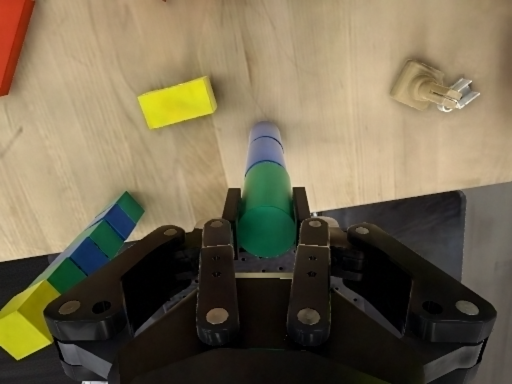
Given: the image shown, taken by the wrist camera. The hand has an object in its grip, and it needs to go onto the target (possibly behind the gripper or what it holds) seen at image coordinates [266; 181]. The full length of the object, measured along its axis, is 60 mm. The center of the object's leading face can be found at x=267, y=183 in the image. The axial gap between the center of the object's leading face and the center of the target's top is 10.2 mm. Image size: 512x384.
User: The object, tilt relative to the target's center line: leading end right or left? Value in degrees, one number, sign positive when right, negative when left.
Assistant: 1.7

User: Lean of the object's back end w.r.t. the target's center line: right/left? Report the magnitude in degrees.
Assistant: 1.7° left

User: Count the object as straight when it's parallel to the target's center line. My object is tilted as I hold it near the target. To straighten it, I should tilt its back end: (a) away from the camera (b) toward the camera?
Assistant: b

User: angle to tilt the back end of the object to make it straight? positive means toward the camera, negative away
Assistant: +1.7°
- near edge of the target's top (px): x=265, y=159
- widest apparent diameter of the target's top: 44 px
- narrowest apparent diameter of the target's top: 41 px
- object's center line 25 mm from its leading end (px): x=267, y=200
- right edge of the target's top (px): x=288, y=179
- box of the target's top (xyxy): [244, 160, 288, 200]
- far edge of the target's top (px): x=267, y=201
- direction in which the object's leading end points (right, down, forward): [0.04, -0.42, 0.91]
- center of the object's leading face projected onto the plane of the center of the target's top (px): x=267, y=177
